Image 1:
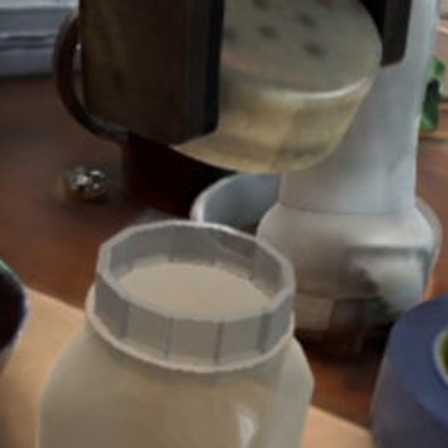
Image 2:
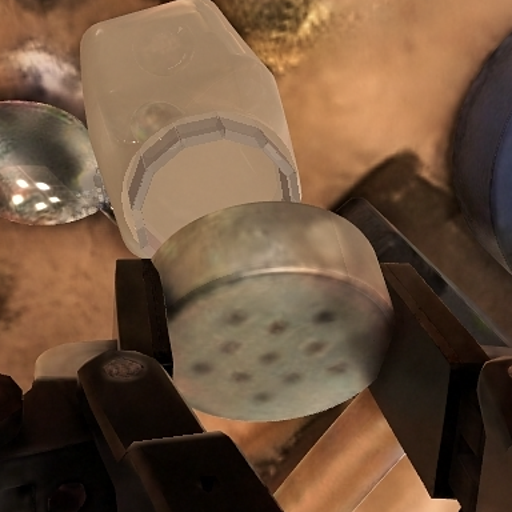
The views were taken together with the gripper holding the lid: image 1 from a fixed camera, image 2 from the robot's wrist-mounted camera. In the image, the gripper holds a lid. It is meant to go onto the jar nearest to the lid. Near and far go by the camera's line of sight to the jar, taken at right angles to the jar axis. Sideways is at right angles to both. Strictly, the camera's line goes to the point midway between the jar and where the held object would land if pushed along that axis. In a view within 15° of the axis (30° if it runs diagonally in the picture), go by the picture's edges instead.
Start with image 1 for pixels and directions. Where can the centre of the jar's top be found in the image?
(196, 266)
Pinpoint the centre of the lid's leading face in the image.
(222, 89)
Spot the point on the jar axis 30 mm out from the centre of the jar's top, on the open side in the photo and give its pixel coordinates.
(217, 102)
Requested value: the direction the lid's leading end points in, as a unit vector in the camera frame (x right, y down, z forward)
[-0.26, 0.61, 0.74]
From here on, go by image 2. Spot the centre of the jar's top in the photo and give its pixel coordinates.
(217, 210)
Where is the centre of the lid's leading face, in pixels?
(258, 281)
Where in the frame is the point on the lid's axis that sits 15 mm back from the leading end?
(270, 349)
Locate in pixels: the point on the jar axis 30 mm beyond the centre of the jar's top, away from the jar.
(246, 280)
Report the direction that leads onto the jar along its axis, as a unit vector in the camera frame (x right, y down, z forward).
[-0.06, -0.35, 0.94]
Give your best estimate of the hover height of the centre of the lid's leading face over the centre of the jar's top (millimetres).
32 mm
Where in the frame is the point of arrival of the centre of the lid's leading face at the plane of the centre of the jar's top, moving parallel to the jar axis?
(225, 207)
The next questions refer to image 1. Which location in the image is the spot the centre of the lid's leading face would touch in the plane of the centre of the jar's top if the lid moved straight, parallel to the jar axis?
(199, 262)
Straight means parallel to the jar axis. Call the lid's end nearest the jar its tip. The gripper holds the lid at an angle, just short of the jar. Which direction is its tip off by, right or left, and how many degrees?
Left, 13 degrees
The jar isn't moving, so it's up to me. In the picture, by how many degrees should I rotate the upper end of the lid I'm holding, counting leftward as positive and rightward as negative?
13°
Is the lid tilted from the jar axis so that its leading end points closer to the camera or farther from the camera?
Farther
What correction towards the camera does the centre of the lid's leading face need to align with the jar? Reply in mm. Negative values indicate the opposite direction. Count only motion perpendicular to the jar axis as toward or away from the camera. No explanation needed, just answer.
2
